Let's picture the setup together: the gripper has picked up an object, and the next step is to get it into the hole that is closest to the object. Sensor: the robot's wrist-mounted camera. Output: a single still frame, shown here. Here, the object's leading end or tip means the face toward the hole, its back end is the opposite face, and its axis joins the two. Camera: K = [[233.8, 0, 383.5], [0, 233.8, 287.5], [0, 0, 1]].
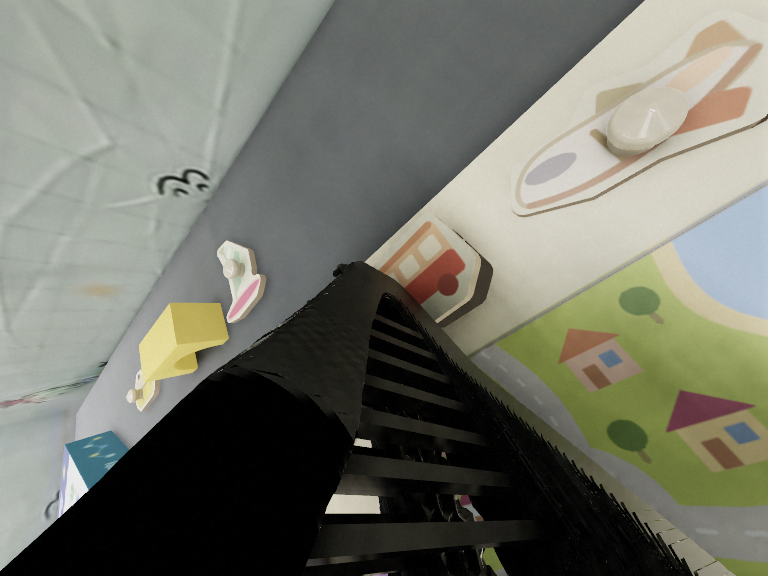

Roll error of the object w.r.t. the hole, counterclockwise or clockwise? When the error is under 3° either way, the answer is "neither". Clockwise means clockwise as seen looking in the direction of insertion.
neither
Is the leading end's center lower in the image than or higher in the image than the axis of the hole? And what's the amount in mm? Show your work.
Leading end at (390, 306), hole at (405, 306)
Gap along the axis ≈ 10.5 mm
Pushed straight in, it lands at (404, 306)
Its miss has a component of 0.6 px toward the top of the picture
Scale that way ≈ 2.73 px/mm
Offset = 0.6 / 2.73 = 0.2 mm
Final answer: higher, 0.2 mm
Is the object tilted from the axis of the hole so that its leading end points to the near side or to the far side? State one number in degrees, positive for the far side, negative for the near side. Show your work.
Leading end at (390, 306)
10 mm back along its center line: (369, 305)
If it were straight, that would be at (373, 306)
The difference has a component of 4.6 px to the far side
At about 2.83 px/mm, that's 4.6 / 2.83 = 1.6 mm
Its back end leans asin(1.6 / 10) = 9° that way, so its leading end points to the near side
Final answer: -9
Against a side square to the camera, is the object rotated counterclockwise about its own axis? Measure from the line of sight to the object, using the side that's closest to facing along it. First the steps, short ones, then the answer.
Across its leading end, its midline runs from (373, 274) to (409, 343)
Square to the camera, that would run from (391, 265) to (389, 347)
So it's rolled about 35° counterclockwise
Final answer: yes
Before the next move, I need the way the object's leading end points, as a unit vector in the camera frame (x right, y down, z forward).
[0.64, 0.07, 0.76]
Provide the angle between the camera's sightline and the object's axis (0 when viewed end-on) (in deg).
38°
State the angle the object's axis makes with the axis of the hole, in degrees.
9°
